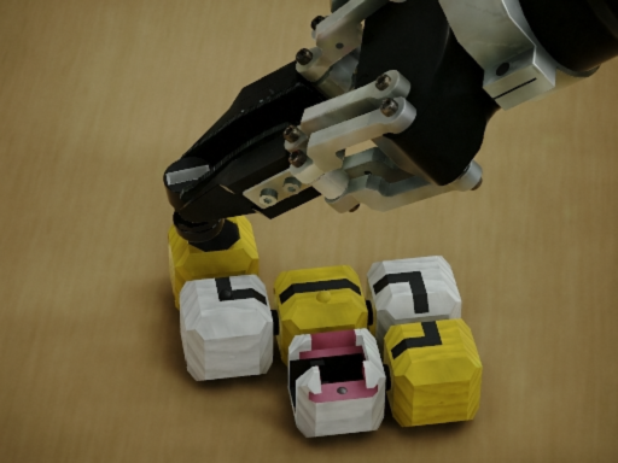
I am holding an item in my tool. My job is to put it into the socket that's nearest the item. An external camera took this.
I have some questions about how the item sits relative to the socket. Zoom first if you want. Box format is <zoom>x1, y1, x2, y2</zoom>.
<zoom>100, 170, 250, 320</zoom>
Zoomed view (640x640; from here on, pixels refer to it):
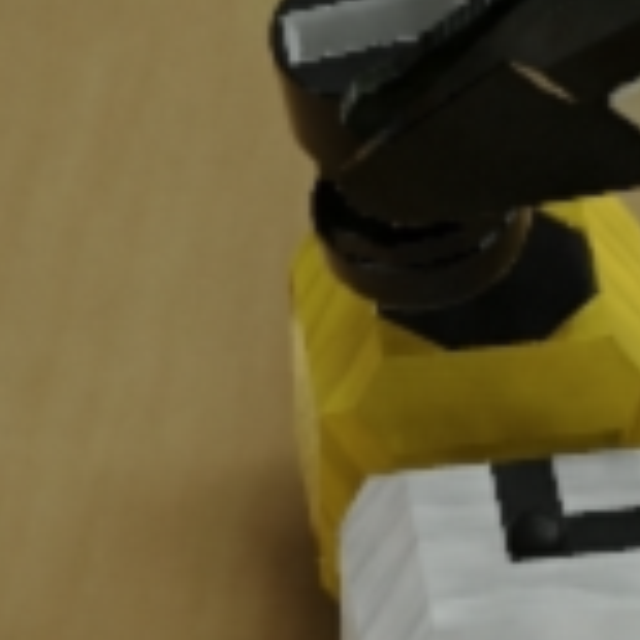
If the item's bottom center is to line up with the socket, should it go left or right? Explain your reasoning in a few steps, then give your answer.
Bottom at [427, 242], socket at [480, 272]
Gap along the axis ≈ 7.5 mm
Pushed straight in, it lands at [429, 313]
Its miss has a component of 52.2 px left
Scale that way ≈ 12.53 px/mm
Offset = 52.2 / 12.53 = 4.2 mm
Answer: Right
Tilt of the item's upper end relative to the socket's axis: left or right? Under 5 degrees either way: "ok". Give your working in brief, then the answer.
Bottom at [427, 242]
20 mm back along its center line: [387, 67]
If it were straight, that would be at [423, 47]
The difference has a component of 35.9 px left
At about 12.85 px/mm, that's 35.9 / 12.85 = 2.8 mm
Its upper end leans asin(2.8 / 20) = 8° that way, so its bottom points right
Answer: Left
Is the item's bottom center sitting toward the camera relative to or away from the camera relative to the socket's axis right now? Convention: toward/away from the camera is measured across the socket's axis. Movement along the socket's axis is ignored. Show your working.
Bottom at [427, 242], socket at [480, 272]
Gap along the axis ≈ 7.5 mm
Pushed straight in, it lands at [429, 313]
Its miss has a component of 39.9 px toward the camera
Scale that way ≈ 8.21 px/mm
Offset = 39.9 / 8.21 = 4.9 mm
Answer: Toward
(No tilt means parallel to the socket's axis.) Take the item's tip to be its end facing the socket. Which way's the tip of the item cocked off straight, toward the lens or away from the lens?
Away
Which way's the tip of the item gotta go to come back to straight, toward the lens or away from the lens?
Toward
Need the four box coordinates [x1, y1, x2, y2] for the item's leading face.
[325, 166, 530, 318]
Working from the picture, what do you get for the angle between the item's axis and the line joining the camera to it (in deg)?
44 degrees
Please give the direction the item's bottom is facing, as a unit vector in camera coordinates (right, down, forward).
[0.12, 0.68, 0.72]
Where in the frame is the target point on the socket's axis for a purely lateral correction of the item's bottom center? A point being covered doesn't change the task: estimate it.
[479, 201]
